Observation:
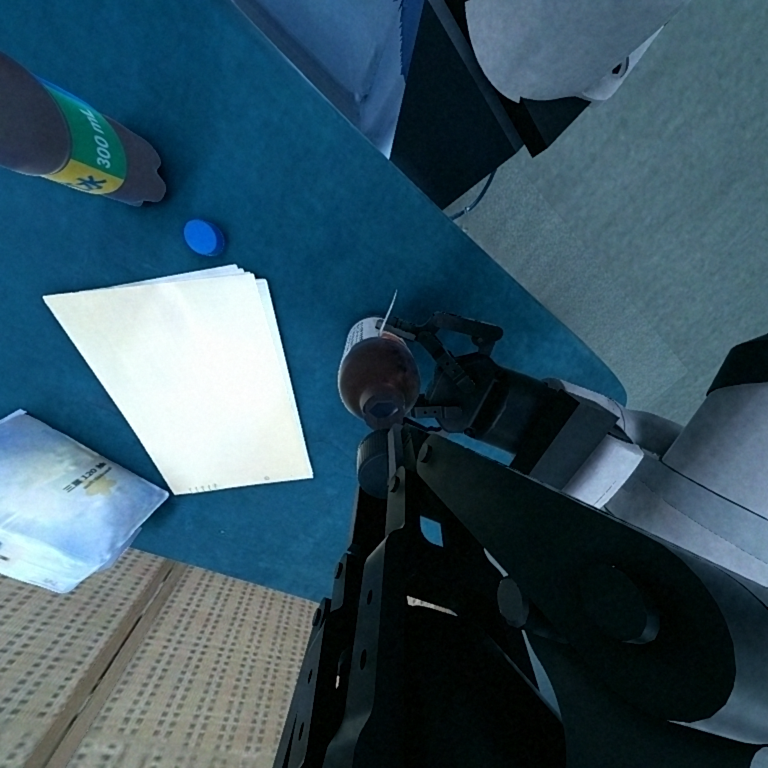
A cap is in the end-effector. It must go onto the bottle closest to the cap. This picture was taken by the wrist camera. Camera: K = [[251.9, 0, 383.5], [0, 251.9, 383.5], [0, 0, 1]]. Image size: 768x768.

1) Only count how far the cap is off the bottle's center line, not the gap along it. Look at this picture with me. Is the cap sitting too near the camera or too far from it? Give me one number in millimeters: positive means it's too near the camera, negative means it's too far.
-7.5 mm

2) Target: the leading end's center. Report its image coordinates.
(385, 451)

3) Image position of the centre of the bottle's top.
(384, 416)

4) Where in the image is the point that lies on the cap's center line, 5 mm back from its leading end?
(386, 457)

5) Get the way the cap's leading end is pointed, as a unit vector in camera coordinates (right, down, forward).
[-0.06, -0.39, 0.92]

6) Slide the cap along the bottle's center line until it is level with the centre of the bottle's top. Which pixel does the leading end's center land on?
(383, 427)
